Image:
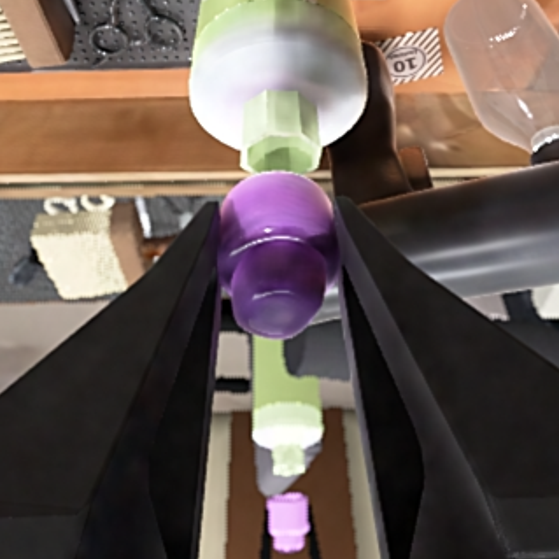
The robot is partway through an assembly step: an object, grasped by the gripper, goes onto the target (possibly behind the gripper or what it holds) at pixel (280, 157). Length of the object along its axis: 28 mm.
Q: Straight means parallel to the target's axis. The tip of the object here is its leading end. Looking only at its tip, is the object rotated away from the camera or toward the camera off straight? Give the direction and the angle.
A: Away from the camera, 17°
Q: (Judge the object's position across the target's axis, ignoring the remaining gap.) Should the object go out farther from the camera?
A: No
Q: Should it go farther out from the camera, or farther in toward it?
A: Farther in toward the camera, 1.7 mm.
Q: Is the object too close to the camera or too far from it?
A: Too far
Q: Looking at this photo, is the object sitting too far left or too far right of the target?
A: It's sitting too far left.
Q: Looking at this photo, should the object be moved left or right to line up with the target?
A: It should be moved right.
